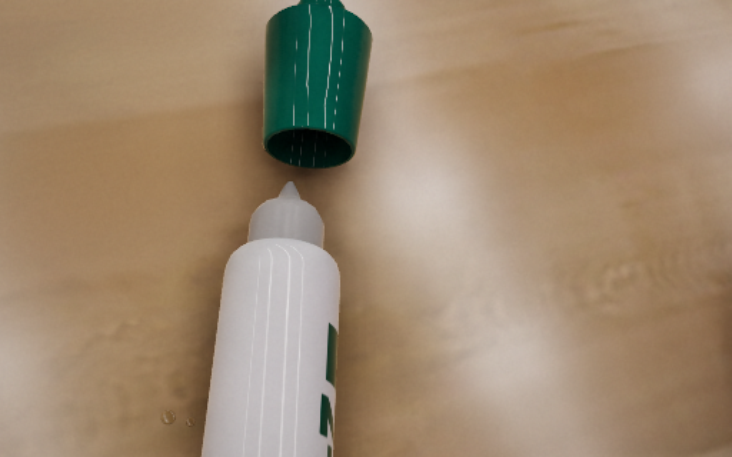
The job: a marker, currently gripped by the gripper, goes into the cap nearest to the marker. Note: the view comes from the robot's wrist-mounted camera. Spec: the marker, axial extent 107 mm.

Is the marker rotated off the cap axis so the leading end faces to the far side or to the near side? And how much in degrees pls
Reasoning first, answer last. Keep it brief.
If it were straight, the marker would be seen about 66° from end-on
It's seen about 55° from end-on
Its rear end leans 66 - 55 = 11° to the near side, so its leading end points to the far side
=> Far side, 11°
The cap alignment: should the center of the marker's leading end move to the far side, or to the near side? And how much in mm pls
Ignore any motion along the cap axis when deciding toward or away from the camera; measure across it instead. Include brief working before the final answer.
Leading end at (290, 183), cap at (309, 149)
Gap along the axis ≈ 4.5 mm
Pushed straight in, it lands at (292, 158)
Its miss has a component of 10.7 px to the far side
Scale that way ≈ 2.71 px/mm
Offset = 10.7 / 2.71 = 3.9 mm
=> Near side, 3.9 mm
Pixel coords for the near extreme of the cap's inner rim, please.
(311, 129)
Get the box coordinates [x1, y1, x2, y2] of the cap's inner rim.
[267, 128, 351, 167]
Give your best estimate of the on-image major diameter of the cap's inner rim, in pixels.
85 px
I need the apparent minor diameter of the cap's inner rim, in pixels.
38 px
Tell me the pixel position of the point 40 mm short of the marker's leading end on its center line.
(271, 420)
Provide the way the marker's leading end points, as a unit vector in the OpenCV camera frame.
[0.02, -0.85, 0.53]
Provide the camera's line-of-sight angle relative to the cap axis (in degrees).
63°
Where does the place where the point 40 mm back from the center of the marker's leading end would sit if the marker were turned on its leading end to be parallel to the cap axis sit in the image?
(267, 431)
